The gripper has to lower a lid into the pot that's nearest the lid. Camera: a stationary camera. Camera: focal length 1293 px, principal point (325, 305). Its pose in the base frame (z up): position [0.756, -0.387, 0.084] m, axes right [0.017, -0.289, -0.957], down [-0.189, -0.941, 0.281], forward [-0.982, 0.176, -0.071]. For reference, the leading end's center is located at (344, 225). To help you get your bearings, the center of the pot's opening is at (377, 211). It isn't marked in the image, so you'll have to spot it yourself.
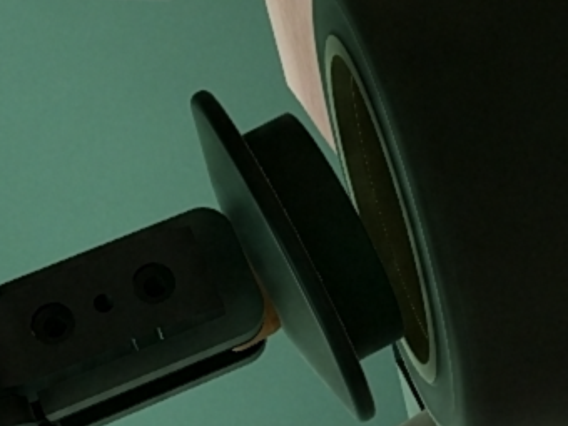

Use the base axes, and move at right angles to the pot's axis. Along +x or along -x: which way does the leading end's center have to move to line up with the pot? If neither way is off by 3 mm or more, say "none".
none
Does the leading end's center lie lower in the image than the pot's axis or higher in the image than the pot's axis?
lower
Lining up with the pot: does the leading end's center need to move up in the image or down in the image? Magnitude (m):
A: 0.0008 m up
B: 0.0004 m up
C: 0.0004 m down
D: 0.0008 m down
A
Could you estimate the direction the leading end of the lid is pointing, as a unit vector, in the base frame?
[0.02, 0.20, -0.98]
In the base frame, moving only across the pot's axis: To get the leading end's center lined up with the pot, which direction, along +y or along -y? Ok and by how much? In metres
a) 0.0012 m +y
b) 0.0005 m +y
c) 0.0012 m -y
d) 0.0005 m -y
a
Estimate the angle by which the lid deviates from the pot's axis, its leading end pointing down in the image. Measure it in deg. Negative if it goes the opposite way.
-11
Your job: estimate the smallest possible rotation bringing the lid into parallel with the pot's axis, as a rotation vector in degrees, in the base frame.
[-11, 1, 0]
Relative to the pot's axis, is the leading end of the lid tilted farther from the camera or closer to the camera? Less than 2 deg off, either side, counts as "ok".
ok
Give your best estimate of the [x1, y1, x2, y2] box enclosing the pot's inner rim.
[331, 53, 428, 365]
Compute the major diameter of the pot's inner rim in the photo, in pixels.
322 px
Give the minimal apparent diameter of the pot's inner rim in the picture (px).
42 px
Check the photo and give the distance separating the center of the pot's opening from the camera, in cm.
21.8 cm
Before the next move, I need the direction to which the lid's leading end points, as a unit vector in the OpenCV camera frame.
[0.88, -0.46, 0.08]
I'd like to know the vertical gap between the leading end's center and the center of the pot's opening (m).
0.0062 m
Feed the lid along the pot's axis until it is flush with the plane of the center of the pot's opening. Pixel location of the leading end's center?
(380, 215)
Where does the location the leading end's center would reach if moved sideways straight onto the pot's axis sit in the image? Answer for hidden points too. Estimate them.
(342, 221)
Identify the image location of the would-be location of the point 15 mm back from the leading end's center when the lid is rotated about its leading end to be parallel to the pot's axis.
(258, 250)
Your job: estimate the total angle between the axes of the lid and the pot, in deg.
11 deg
